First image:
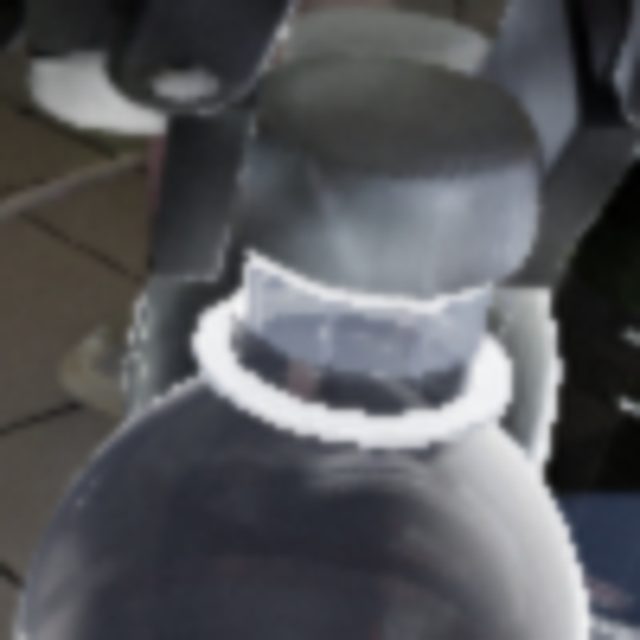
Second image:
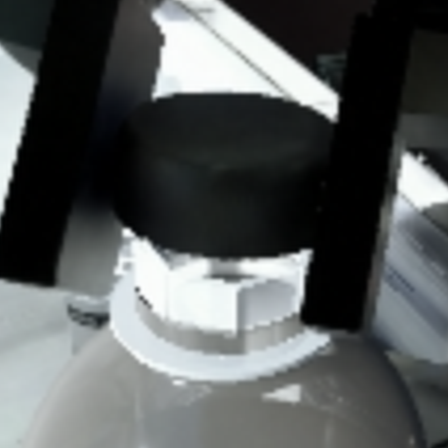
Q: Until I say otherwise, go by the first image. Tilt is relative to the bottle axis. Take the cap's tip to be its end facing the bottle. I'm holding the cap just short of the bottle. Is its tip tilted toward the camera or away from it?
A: Away from the camera.
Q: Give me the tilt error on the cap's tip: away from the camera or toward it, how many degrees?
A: Away from the camera, 6°
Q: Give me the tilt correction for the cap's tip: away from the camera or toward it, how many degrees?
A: Toward the camera, 6°
